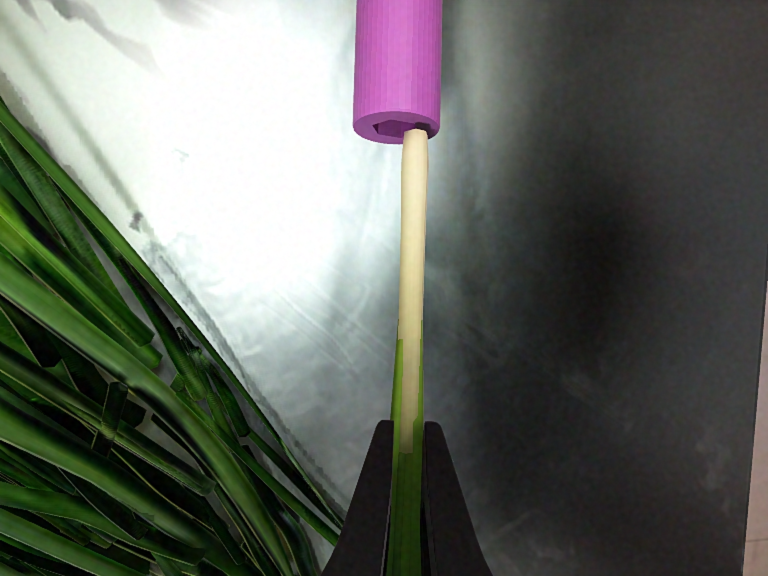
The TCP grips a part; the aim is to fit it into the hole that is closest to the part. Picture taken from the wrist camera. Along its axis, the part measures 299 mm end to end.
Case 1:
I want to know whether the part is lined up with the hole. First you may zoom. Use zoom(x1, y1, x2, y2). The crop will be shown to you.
zoom(340, 60, 540, 260)
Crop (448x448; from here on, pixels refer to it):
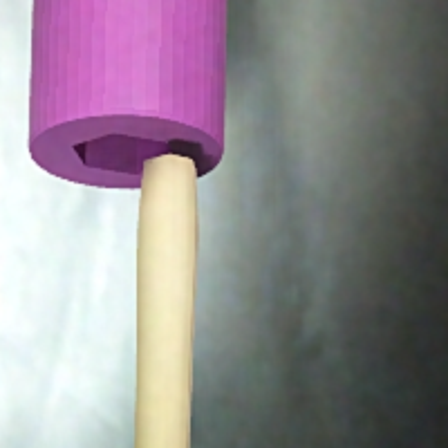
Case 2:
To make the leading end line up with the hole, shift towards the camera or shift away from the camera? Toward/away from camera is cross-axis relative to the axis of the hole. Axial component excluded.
Away
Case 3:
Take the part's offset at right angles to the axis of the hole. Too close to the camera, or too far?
Too close.
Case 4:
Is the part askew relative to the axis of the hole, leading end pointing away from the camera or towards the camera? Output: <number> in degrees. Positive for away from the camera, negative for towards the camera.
-0.1
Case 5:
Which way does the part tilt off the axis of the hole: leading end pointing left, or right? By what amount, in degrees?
Right, 0.3 deg
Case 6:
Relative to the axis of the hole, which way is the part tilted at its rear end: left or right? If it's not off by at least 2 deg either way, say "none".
none
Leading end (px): [170, 154]
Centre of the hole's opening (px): [125, 154]
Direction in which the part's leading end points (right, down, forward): [0.03, -1.00, 0.09]
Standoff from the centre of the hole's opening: 2 mm
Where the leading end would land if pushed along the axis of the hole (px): [170, 137]
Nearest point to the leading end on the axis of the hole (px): [125, 170]
